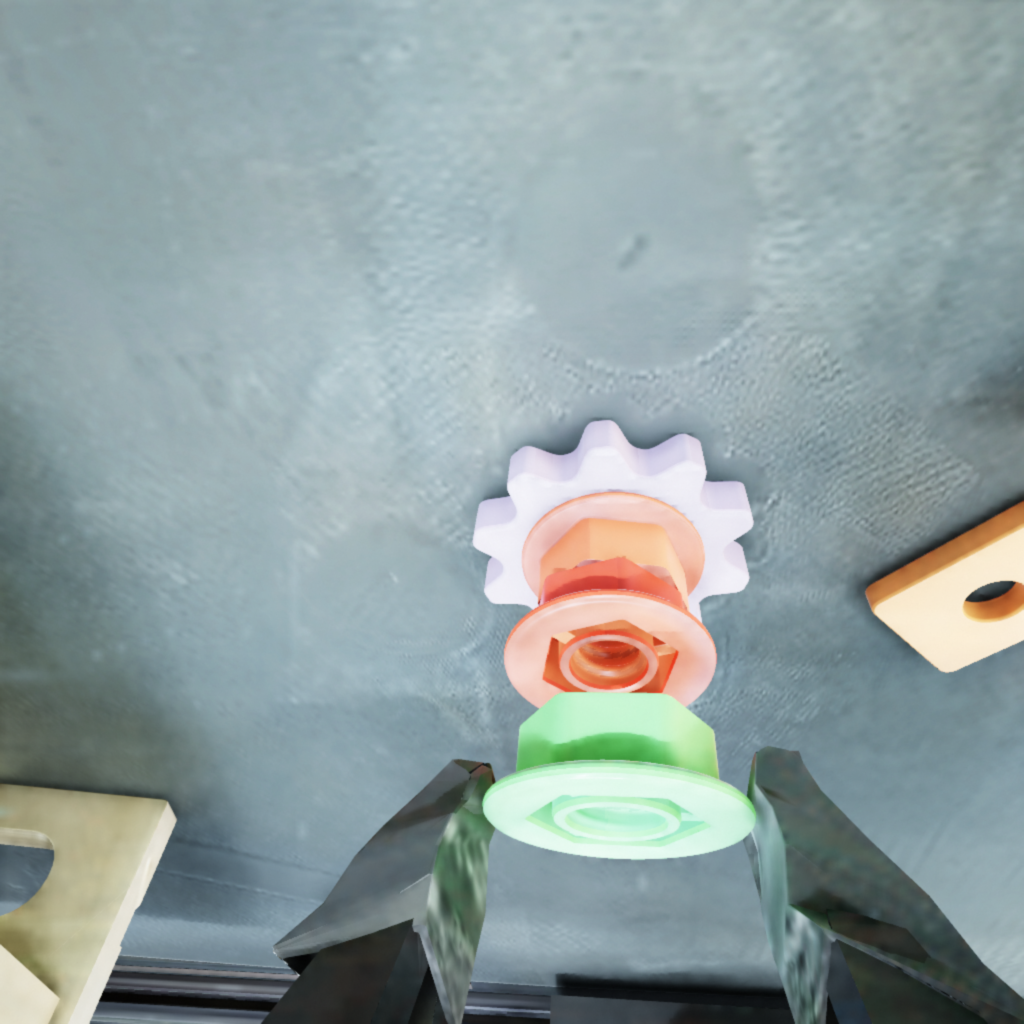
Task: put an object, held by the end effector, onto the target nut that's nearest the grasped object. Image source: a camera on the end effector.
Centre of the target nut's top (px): [608, 669]
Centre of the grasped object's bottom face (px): [614, 729]
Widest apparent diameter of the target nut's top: 213 px
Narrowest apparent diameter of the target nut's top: 131 px
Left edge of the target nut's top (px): [503, 669]
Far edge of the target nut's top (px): [610, 729]
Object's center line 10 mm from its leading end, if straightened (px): [617, 797]
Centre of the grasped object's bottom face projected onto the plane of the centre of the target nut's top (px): [611, 632]
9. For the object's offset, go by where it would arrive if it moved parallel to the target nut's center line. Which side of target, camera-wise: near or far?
Near.
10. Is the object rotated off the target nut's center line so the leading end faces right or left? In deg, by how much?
1.3 deg right
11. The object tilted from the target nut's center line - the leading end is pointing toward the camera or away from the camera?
Toward
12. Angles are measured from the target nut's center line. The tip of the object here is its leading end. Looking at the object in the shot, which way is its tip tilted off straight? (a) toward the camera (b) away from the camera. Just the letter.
a
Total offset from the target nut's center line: 9.2 mm
